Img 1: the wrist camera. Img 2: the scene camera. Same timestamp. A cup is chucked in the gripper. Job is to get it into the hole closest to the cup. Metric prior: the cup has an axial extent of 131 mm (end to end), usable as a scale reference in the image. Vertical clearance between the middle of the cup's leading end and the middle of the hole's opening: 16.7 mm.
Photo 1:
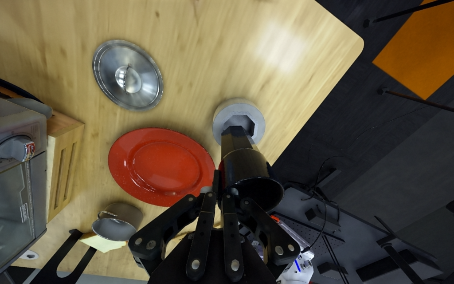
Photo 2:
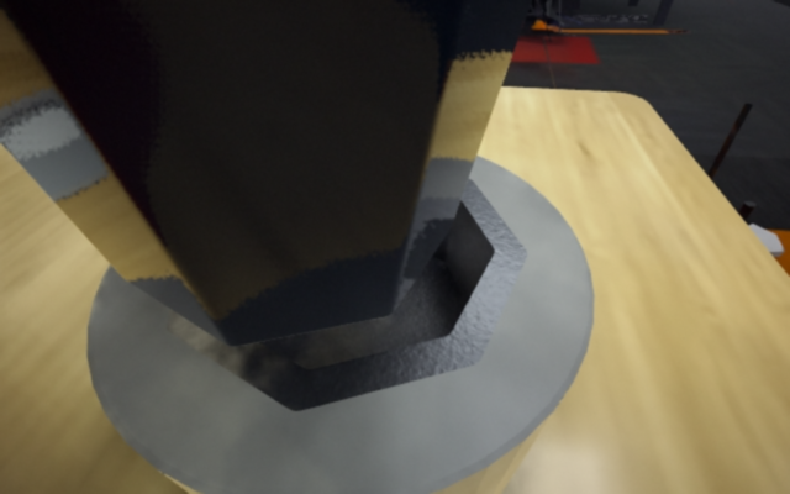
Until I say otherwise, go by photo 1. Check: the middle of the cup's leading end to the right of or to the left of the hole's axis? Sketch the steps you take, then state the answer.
Leading end at [234, 137], hole at [238, 129]
Gap along the axis ≈ 16.7 mm
Pushed straight in, it lands at [233, 133]
Its miss has a component of 5.8 px to the left
Scale that way ≈ 0.51 px/mm
Offset = 5.8 / 0.51 = 11.4 mm
So: left
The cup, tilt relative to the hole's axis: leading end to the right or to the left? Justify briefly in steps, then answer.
Leading end at [234, 137]
50 mm back along its center line: [239, 154]
If it were straight, that would be at [237, 152]
The difference has a component of 1.2 px to the right
At about 0.63 px/mm, that's 1.2 / 0.63 = 1.9 mm
Its tail end leans asin(1.9 / 50) = 2° that way, so its leading end points to the left
So: left
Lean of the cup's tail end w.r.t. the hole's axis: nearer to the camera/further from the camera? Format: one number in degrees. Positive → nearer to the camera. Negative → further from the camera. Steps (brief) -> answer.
If it were straight, the cup would be seen about 29° from end-on
It's seen about 34° from end-on
Its tail end leans 34 - 29 = 5° further from the camera, so its leading end points nearer to the camera
So: -5
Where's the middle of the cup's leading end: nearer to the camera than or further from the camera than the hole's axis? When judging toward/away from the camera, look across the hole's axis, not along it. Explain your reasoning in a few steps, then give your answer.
Photo 1: leading end at [234, 137], hole at [238, 129]
Photo 2: leading end at [296, 209], hole at [349, 239]
Let g be the gap along the axis, d the offset away from photo 1's camera, and s the offset to the right in photo 1
s ≈ -11.3 mm
In photo 1 it looks 12.1 mm out along the axis: 0.44 g + 0.9 d + 0.04 s = 12.1
In photo 2 it looks 6.3 mm out along the axis: 0.75 g - 0.62 d + 0.22 s = 6.3
Solving: g = 16.6 mm, d = 5.9 mm
So: further
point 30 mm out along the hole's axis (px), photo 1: [240, 136]
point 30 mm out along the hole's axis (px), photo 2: [333, 110]
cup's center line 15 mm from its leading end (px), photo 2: [284, 133]
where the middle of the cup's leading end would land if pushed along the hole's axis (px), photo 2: [311, 273]
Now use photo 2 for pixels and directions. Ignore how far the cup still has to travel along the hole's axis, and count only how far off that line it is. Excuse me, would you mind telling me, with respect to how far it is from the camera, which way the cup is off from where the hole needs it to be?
Too near the camera
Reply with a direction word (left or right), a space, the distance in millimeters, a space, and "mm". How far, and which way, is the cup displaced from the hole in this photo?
left 9.3 mm
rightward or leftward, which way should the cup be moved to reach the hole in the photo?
rightward
